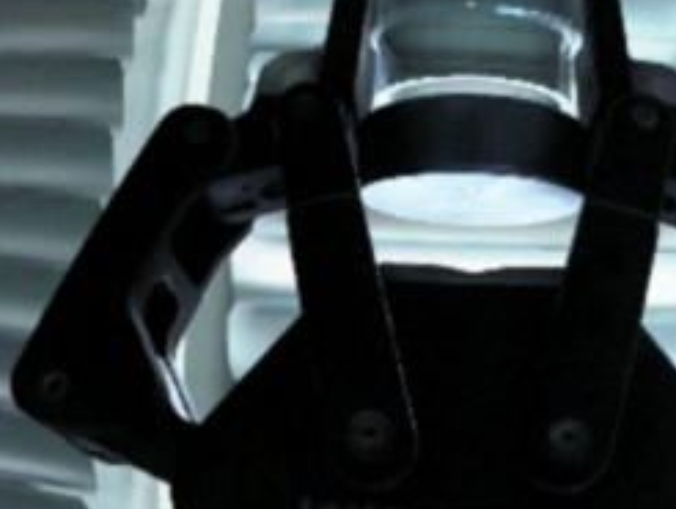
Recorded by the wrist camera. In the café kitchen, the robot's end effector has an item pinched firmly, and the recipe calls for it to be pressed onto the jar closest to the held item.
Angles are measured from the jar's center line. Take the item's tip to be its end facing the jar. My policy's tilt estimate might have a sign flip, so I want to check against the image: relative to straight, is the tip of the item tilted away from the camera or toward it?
The tip is tilted away from the camera.
